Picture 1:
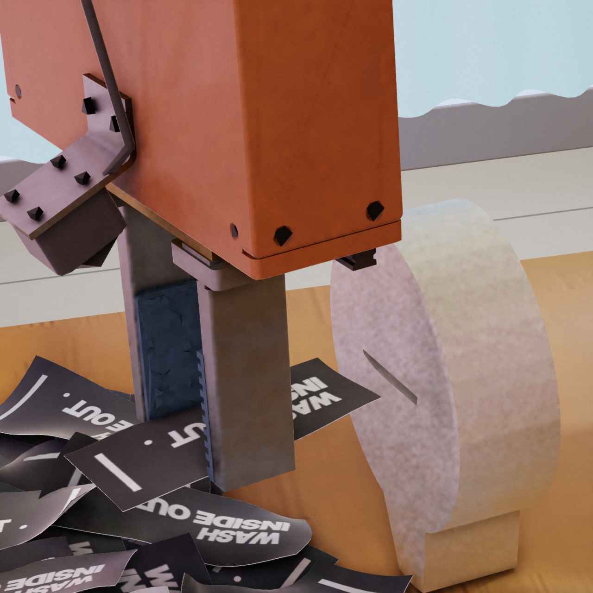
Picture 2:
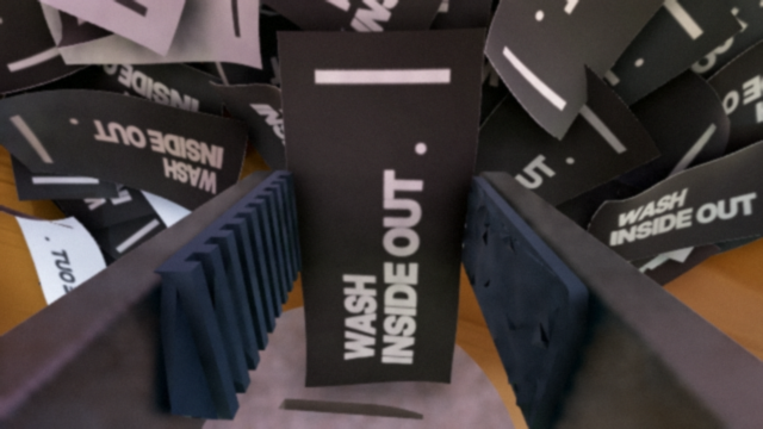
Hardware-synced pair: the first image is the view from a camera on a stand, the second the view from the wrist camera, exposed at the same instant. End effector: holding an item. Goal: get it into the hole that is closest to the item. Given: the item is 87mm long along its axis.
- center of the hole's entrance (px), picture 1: (390, 377)
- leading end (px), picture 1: (351, 378)
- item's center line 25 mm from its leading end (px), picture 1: (279, 407)
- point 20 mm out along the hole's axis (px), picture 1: (328, 393)
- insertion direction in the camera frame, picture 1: [0.93, -0.22, 0.30]
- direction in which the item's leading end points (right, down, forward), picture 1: [0.86, -0.33, 0.38]
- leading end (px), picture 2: (378, 385)
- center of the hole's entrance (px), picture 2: (352, 408)
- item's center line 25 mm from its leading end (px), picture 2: (378, 307)
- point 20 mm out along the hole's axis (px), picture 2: (360, 356)
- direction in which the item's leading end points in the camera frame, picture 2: [0.00, 0.95, 0.31]
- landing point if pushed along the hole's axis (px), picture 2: (373, 409)
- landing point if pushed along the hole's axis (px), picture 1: (382, 371)
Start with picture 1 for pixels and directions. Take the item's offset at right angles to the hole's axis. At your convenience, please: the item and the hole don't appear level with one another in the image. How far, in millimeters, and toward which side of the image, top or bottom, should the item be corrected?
Toward the bottom, 2.5 mm
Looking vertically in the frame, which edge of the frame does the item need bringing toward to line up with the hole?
The bottom edge
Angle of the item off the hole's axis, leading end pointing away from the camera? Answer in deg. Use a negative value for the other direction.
4.8
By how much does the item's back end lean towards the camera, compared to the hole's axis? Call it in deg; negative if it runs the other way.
4.8
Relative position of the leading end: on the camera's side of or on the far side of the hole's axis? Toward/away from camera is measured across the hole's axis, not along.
far side
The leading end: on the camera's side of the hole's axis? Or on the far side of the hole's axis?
far side
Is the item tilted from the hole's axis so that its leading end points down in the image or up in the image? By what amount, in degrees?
7.4 degrees up
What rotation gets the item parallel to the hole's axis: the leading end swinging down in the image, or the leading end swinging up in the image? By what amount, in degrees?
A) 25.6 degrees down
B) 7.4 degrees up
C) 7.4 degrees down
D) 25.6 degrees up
C
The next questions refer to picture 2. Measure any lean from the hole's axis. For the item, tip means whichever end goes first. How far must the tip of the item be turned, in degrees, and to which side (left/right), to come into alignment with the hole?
8.0 degrees, left
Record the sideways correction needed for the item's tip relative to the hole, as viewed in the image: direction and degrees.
Left, 8.0°
